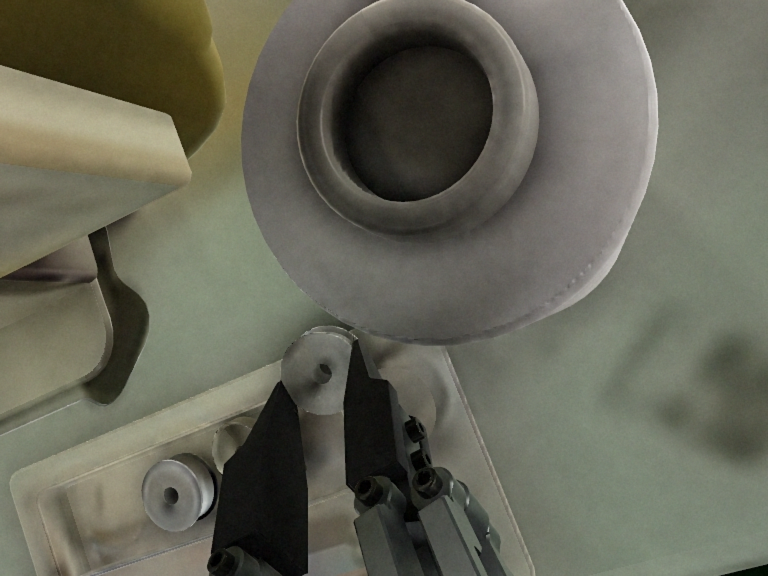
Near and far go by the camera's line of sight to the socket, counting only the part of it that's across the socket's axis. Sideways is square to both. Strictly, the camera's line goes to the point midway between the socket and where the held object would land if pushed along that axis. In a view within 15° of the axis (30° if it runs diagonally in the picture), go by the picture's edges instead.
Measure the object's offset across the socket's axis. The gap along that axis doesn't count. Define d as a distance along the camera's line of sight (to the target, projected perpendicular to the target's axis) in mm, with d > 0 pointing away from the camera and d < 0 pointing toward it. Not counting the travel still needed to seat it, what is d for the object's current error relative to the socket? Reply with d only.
11.4

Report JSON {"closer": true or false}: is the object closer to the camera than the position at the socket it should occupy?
{"closer": false}

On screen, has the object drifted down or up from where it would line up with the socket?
Up

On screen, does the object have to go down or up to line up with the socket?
Down

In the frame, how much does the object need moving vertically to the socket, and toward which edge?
21.6 mm, toward the bottom edge

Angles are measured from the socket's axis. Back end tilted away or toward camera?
toward

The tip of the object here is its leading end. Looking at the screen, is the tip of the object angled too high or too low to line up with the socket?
Too high
